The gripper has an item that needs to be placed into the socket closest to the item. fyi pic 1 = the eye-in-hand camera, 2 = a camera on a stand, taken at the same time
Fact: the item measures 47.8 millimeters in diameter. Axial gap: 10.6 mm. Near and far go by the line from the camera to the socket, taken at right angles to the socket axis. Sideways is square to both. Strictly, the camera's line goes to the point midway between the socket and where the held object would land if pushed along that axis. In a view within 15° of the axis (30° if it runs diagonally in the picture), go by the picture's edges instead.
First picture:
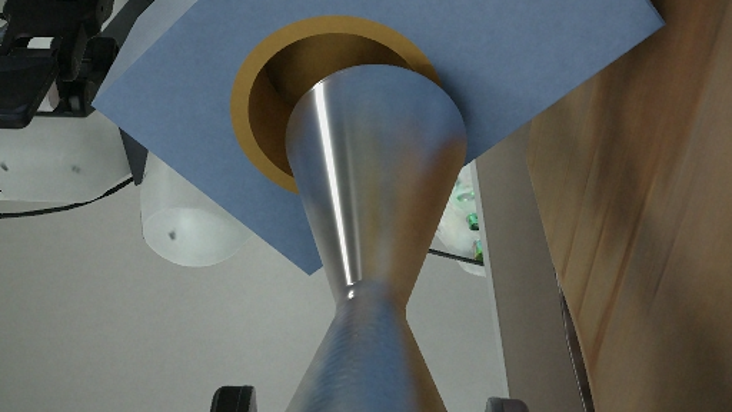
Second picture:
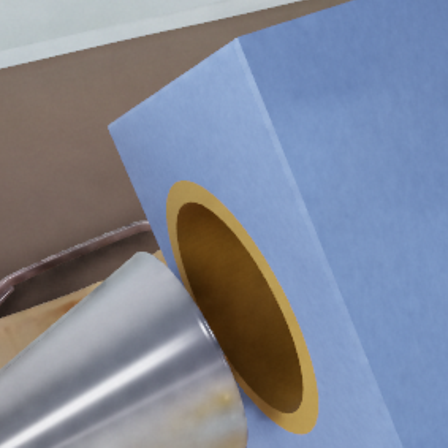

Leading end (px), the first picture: (375, 145)
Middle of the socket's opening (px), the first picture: (338, 116)
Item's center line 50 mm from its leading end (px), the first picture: (371, 269)
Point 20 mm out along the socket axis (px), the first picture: (335, 156)
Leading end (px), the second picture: (186, 351)
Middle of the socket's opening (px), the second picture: (233, 308)
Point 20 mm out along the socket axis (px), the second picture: (146, 357)
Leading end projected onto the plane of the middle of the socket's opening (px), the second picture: (228, 327)
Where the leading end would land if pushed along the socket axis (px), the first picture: (375, 124)
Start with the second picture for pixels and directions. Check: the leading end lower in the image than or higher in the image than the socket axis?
Lower
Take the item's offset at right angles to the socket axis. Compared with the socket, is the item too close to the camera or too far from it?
Too far
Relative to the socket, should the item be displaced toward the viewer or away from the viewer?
Toward the viewer
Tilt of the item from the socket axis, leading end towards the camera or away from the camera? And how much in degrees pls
Away, 2 degrees
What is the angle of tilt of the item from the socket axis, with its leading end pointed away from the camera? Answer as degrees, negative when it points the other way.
2
